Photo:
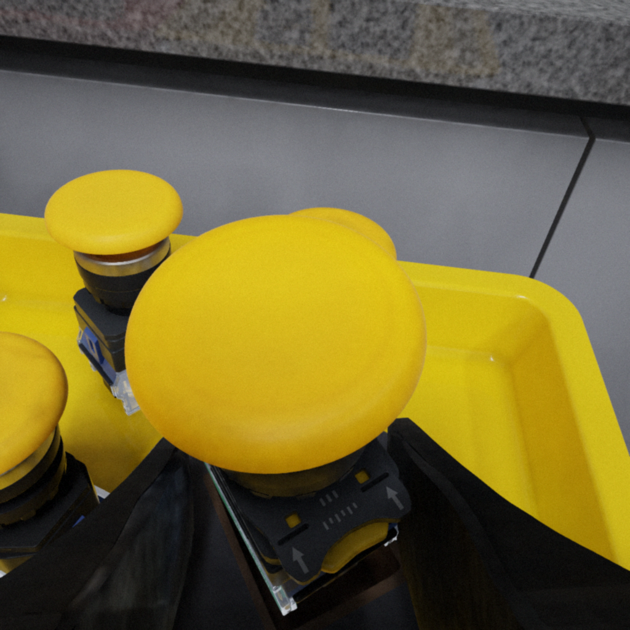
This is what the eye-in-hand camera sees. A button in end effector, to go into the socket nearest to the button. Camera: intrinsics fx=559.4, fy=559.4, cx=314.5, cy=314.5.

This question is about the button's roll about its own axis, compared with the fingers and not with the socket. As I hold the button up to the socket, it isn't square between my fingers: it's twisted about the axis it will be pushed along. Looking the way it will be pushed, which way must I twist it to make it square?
Clockwise
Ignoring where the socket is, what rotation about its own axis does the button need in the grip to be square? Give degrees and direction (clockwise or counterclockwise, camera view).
28° clockwise
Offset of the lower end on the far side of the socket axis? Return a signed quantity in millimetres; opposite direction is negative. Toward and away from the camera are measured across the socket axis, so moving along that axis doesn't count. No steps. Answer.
-0.1
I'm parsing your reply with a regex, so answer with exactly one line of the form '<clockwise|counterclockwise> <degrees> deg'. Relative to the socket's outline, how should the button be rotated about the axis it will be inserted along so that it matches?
clockwise 4 deg
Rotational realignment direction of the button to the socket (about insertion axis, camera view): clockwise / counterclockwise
clockwise
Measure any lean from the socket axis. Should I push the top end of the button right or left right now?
Right
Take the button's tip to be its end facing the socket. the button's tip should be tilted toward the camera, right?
yes
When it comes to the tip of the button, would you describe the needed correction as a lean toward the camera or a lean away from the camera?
Toward
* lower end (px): (302, 513)
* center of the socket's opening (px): (303, 522)
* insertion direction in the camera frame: [-0.07, 0.71, 0.70]
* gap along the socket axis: 4.7 mm
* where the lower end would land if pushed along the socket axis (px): (301, 522)
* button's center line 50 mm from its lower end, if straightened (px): (319, 370)
